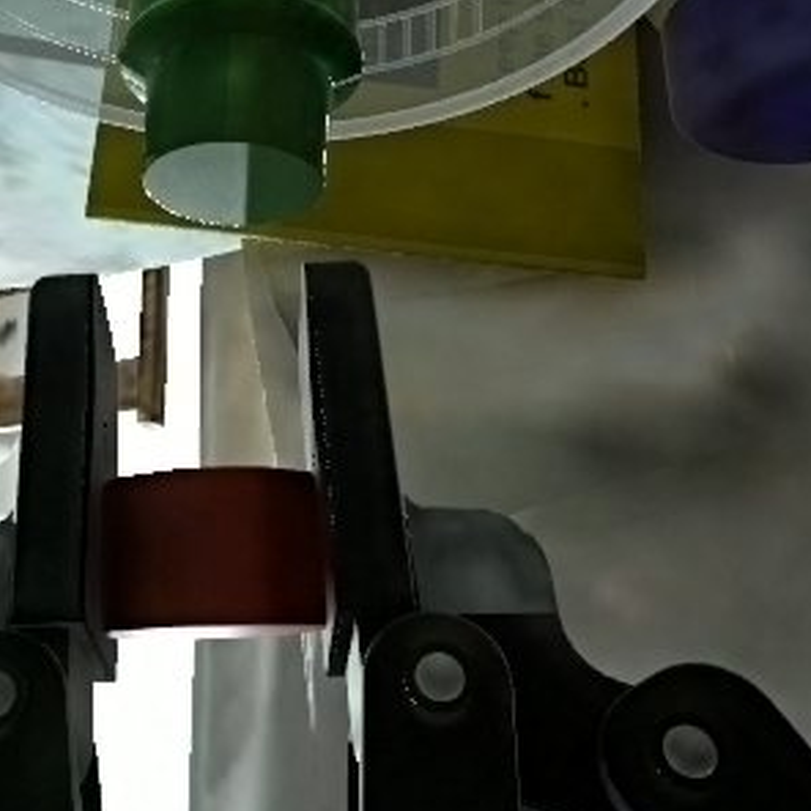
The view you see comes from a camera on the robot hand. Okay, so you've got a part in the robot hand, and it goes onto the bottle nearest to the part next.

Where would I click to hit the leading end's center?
[208, 485]
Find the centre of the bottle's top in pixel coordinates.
[233, 186]
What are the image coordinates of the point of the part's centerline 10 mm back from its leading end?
[213, 587]
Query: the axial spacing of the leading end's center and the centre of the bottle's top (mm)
33.2
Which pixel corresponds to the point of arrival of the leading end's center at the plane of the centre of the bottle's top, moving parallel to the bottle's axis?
[227, 194]
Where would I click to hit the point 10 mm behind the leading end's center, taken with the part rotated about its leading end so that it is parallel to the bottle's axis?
[202, 585]
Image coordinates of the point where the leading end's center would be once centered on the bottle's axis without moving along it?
[214, 481]
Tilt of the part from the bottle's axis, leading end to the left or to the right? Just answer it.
Left
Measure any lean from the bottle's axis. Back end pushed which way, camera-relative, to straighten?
Toward the camera.
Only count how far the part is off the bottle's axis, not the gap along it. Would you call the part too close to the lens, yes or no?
No
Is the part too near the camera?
No
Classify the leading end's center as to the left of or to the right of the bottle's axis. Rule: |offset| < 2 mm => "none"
none
